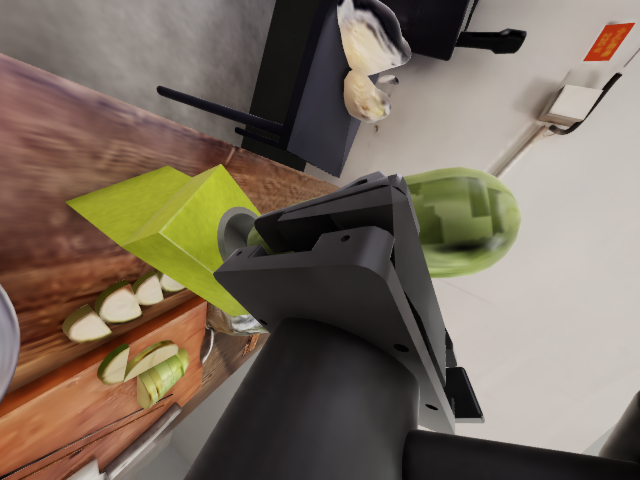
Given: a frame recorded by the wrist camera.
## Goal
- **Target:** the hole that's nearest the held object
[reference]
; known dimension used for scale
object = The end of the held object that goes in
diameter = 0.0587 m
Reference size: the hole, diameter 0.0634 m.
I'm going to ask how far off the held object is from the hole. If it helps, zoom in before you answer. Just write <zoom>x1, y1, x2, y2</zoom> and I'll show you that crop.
<zoom>220, 40, 570, 390</zoom>
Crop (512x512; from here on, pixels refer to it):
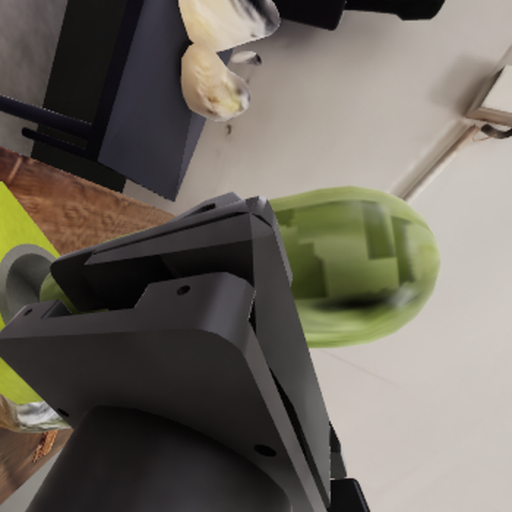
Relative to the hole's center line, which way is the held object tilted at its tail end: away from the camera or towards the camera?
towards
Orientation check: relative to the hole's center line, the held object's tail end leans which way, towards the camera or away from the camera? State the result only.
towards
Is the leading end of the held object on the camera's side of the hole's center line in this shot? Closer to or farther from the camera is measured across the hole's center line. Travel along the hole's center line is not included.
no
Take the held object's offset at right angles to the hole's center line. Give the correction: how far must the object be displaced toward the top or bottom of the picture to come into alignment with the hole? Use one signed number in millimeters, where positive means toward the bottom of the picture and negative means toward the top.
-3.7 mm
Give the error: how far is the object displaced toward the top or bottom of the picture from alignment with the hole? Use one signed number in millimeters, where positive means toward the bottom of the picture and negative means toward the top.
+3.7 mm
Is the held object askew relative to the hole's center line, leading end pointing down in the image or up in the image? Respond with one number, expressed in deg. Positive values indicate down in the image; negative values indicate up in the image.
-5
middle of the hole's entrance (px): (44, 300)
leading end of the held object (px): (66, 299)
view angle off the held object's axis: 39°
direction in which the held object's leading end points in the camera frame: [-0.81, 0.09, 0.58]
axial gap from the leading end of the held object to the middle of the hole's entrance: 8.3 mm
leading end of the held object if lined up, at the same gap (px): (54, 297)
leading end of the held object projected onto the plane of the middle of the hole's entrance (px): (56, 302)
